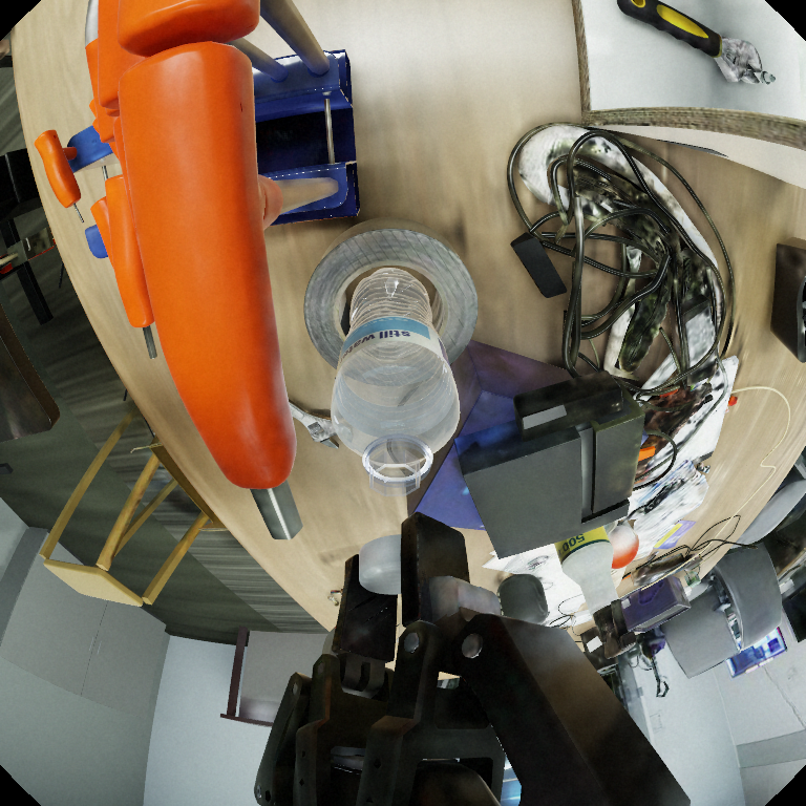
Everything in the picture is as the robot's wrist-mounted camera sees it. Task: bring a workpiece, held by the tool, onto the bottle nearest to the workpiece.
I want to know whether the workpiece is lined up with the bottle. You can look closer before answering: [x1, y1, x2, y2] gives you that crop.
[310, 440, 480, 610]
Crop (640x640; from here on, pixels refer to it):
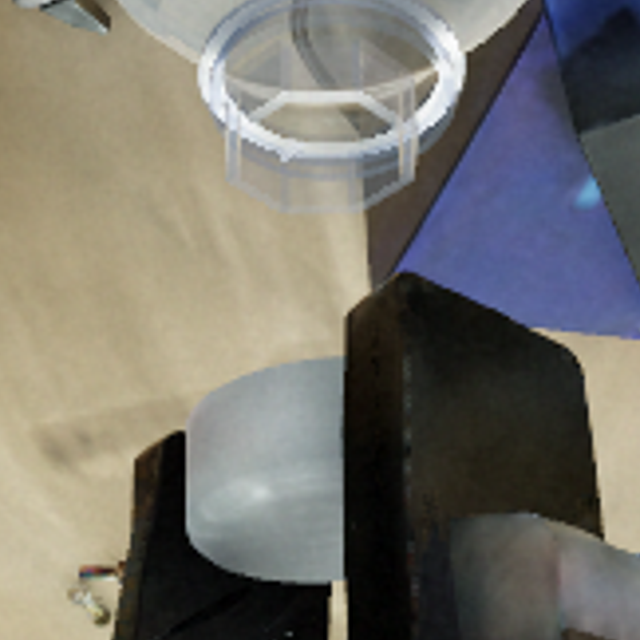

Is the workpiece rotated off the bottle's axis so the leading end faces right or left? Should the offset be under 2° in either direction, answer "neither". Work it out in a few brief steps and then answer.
Leading end at [330, 425]
10 mm back along its center line: [342, 524]
If it were straight, that would be at [333, 522]
The difference has a component of 8.3 px right
At about 11.46 px/mm, that's 8.3 / 11.46 = 0.7 mm
Its back end leans asin(0.7 / 10) = 4° that way, so its leading end points left
Answer: left

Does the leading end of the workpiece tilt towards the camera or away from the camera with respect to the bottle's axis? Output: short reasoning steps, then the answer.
If it were straight, the workpiece would be seen about 61° from end-on
It's seen about 64° from end-on
Its back end leans 64 - 61 = 3° away from the camera, so its leading end points towards the camera
Answer: towards
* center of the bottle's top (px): [319, 156]
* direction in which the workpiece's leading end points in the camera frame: [-0.11, -0.65, 0.75]
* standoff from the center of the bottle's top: 32.7 mm
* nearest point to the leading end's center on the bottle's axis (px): [327, 426]
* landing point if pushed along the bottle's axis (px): [322, 156]
